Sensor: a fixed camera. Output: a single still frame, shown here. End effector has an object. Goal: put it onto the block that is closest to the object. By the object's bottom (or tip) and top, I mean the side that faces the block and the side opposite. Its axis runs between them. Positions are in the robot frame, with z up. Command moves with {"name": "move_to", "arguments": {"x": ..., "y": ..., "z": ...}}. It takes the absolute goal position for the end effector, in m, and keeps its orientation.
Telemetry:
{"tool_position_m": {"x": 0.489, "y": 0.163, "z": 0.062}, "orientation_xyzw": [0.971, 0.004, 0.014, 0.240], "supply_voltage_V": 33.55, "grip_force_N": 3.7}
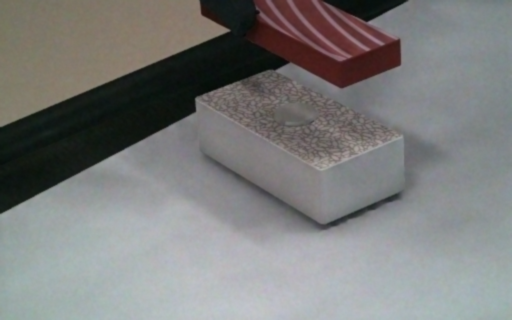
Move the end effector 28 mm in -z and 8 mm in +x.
{"name": "move_to", "arguments": {"x": 0.497, "y": 0.163, "z": 0.034}}
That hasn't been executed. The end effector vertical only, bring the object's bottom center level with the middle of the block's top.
{"name": "move_to", "arguments": {"x": 0.489, "y": 0.163, "z": 0.034}}
